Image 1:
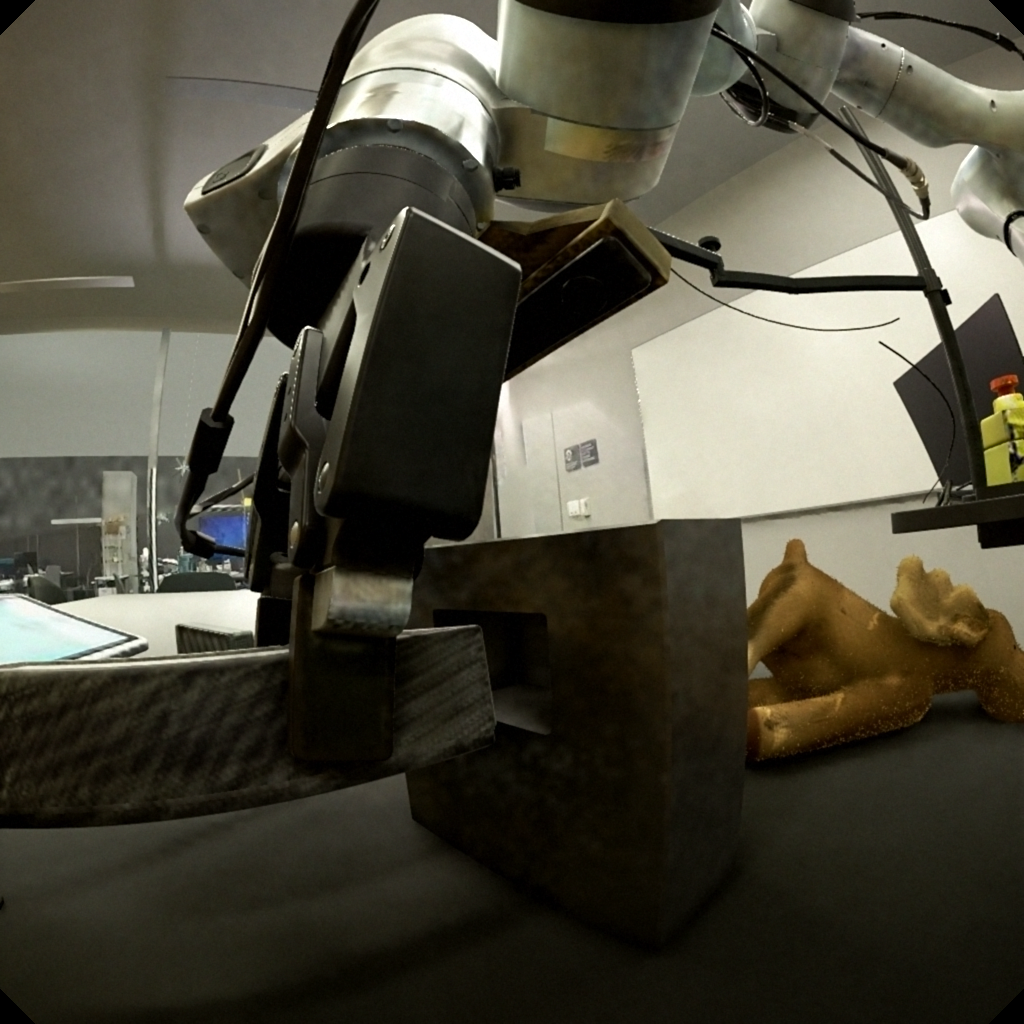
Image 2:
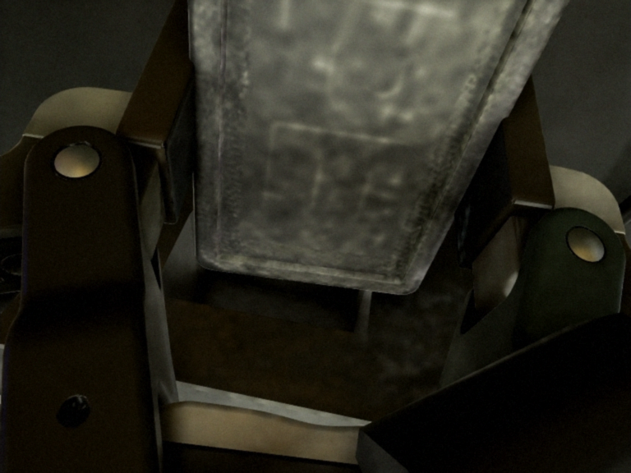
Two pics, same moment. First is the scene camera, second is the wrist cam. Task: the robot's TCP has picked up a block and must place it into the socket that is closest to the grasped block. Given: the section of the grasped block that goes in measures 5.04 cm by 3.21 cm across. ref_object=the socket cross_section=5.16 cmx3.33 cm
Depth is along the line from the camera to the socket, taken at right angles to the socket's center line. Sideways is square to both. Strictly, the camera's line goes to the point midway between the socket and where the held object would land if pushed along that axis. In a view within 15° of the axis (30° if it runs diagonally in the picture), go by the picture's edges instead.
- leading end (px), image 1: [445, 678]
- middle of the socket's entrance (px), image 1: [485, 665]
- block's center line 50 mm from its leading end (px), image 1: [278, 710]
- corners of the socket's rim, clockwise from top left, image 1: [432, 606], [546, 613], [554, 737], [440, 702]
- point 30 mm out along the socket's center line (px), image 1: [395, 686]
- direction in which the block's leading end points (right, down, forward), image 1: [0.77, 0.00, 0.64]
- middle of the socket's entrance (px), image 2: [273, 262]
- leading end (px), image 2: [310, 235]
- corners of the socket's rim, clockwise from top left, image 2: [196, 199], [378, 235], [366, 337], [150, 293]
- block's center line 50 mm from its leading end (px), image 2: [354, 42]
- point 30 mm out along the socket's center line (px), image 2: [279, 172]
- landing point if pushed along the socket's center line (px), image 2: [307, 258]
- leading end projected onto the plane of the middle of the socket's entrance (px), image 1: [469, 672]
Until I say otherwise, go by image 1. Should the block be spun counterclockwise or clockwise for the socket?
Clockwise
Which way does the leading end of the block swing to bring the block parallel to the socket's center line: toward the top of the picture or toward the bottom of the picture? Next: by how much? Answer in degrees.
up, 1°
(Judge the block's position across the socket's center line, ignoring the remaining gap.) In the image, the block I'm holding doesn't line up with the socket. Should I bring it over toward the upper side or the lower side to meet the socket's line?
upper
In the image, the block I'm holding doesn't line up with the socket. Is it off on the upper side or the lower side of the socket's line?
lower
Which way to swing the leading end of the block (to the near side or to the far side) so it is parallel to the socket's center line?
far side
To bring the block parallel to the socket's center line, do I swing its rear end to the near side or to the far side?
near side
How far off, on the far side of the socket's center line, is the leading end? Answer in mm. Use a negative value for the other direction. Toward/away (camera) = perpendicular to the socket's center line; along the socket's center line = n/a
8.9
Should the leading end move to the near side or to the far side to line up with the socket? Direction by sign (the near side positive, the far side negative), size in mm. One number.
8.9
